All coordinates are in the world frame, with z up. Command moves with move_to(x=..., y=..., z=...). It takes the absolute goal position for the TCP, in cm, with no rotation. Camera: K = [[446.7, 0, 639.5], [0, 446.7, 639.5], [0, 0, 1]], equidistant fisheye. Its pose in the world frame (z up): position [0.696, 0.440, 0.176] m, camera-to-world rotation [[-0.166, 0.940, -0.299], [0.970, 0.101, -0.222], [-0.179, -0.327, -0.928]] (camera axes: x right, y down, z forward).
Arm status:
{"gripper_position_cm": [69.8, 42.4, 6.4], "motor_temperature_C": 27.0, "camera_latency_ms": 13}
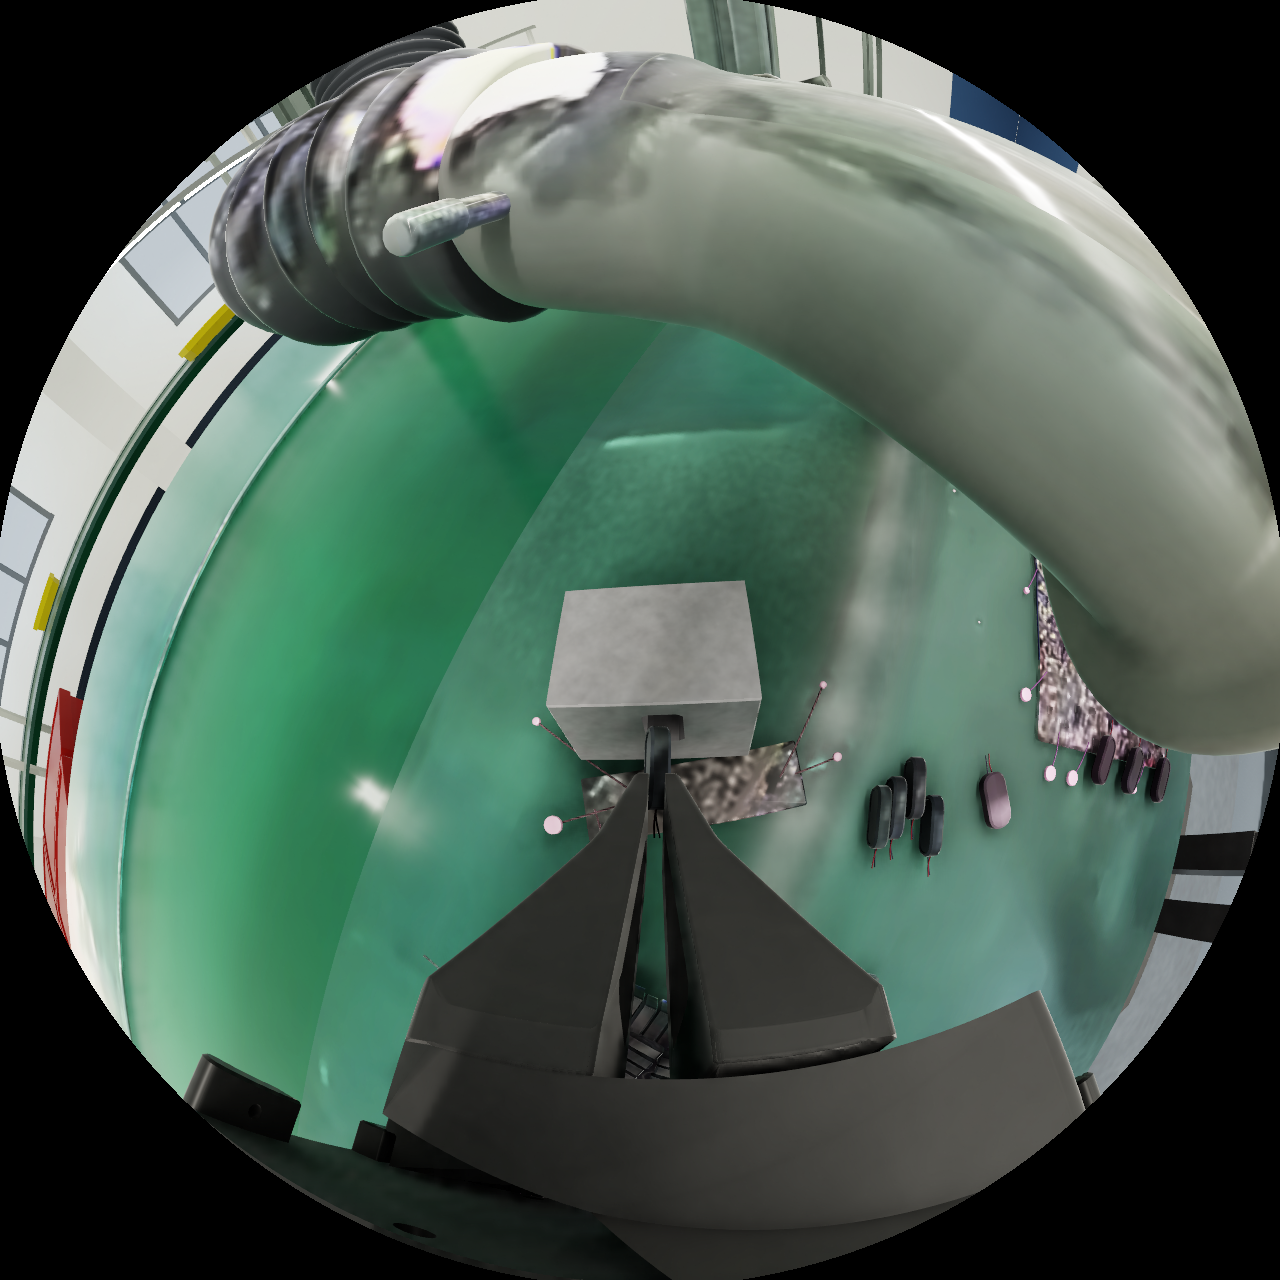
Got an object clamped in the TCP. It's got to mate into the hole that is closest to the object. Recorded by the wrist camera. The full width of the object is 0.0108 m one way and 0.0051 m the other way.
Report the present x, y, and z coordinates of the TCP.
[69.8, 42.4, 6.4]
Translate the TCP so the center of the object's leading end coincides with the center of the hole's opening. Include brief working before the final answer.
Now at [69.8, 42.4, 6.4]
Move by [0.0, 0.1, -0.2]
x: 69.8 + 0.0 = 69.8
y: 42.4 + 0.1 = 42.5
z: 6.4 - 0.2 = 6.2
Answer: move_to(x=69.8, y=42.5, z=6.2)
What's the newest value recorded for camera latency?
13 ms
